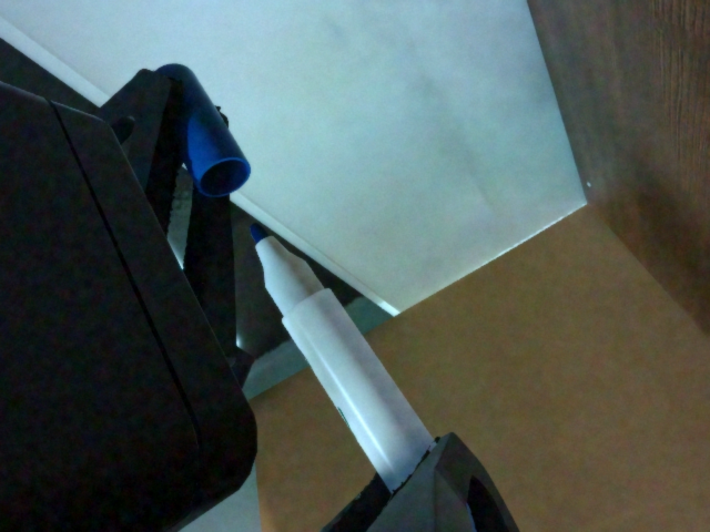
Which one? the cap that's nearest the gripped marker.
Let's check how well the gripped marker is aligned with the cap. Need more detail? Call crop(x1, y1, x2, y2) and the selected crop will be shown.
crop(180, 150, 380, 350)
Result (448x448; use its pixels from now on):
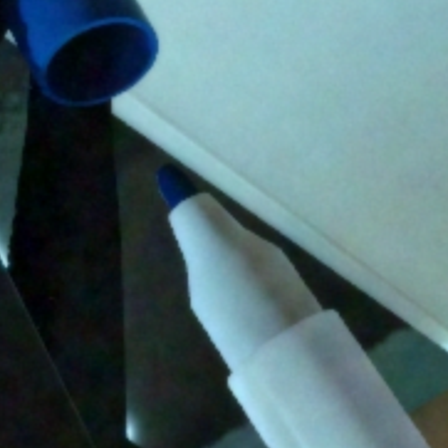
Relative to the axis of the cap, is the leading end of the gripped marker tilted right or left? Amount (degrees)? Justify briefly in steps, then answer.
Leading end at (161, 165)
30 mm back along its center line: (293, 364)
If it were straight, that would be at (273, 366)
The difference has a component of 18.6 px right
At about 8.65 px/mm, that's 18.6 / 8.65 = 2.2 mm
Its back end leans asin(2.2 / 30) = 4° that way, so its leading end points left
Final answer: left, 4°
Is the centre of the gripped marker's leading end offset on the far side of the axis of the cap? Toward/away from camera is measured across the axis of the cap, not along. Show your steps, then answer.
Leading end at (161, 165), cap at (100, 63)
Gap along the axis ≈ 11.5 mm
Pushed straight in, it lands at (123, 96)
Its miss has a component of 40.1 px to the far side
Scale that way ≈ 4.82 px/mm
Offset = 40.1 / 4.82 = 8.3 mm
Final answer: yes
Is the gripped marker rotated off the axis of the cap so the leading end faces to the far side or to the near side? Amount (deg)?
near side, 8°
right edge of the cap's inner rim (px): (150, 38)
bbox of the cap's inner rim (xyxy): [45, 23, 152, 101]
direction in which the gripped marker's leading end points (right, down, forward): [-0.56, -0.80, 0.20]
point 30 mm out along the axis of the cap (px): (210, 261)
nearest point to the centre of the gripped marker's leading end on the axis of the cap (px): (140, 135)
